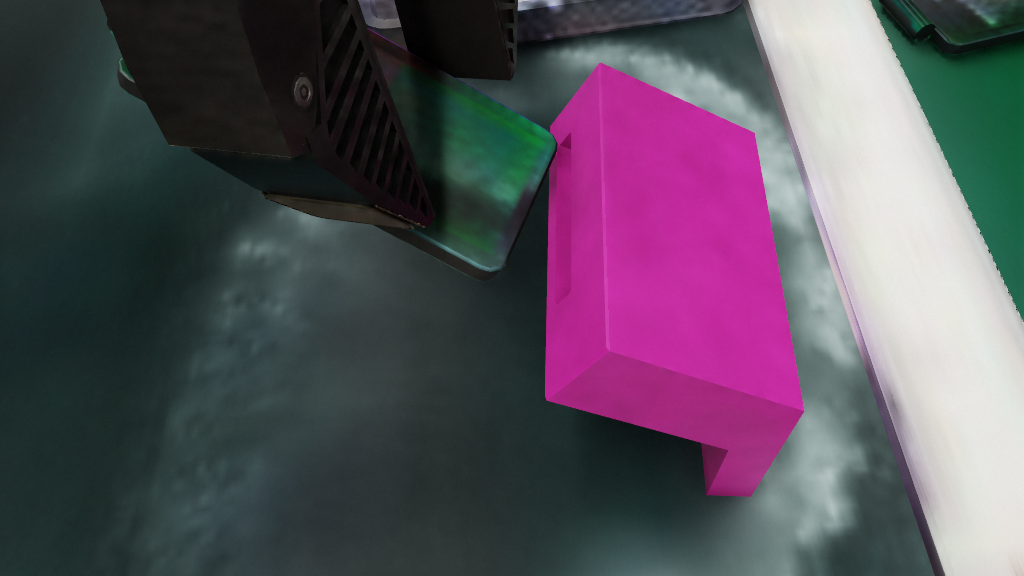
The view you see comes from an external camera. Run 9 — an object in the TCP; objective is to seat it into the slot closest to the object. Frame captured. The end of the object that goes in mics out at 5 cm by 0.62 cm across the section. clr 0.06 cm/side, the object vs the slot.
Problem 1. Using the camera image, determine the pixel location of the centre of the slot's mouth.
[563, 213]
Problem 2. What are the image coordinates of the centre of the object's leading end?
[529, 209]
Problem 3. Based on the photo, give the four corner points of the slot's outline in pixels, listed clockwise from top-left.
[571, 131], [571, 291], [555, 306], [557, 148]
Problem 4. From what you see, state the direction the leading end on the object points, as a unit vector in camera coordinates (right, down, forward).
[0.87, 0.47, 0.12]
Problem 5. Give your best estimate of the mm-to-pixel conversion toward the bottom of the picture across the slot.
4.0
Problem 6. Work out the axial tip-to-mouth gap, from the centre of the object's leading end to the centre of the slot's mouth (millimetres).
9.1 mm
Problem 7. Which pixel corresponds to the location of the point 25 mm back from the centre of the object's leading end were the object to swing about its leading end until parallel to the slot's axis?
[435, 175]
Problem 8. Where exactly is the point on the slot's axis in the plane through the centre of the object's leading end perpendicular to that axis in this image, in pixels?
[531, 201]
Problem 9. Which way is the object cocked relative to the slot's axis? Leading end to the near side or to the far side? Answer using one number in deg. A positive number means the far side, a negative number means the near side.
-15
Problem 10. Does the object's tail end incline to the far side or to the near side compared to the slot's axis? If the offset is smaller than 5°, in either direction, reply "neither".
Far side
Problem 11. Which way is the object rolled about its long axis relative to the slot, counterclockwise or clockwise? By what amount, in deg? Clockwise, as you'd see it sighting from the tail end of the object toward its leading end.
Clockwise, 3°
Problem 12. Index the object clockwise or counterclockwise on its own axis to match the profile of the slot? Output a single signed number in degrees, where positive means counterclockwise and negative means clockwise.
3
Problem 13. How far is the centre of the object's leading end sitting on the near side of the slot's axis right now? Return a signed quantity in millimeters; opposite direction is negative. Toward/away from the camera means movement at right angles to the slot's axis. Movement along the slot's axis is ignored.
0.6
